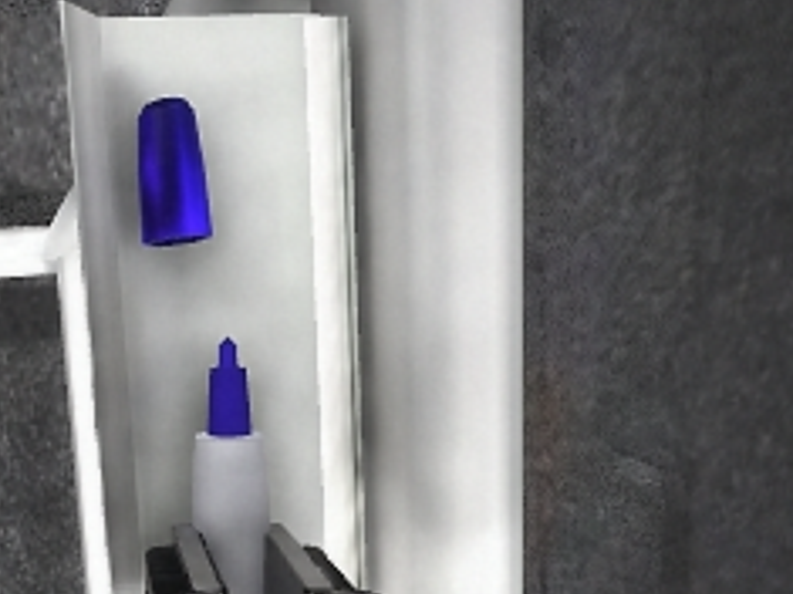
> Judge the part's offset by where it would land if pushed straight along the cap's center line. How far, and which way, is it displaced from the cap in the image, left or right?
8.9 mm right
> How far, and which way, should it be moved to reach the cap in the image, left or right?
8.9 mm left
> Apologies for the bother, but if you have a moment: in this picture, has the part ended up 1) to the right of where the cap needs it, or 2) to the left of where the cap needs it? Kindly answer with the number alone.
1
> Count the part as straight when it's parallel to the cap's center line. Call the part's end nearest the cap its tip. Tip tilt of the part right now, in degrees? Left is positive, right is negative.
-4°
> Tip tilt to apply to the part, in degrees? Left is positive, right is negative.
+4°
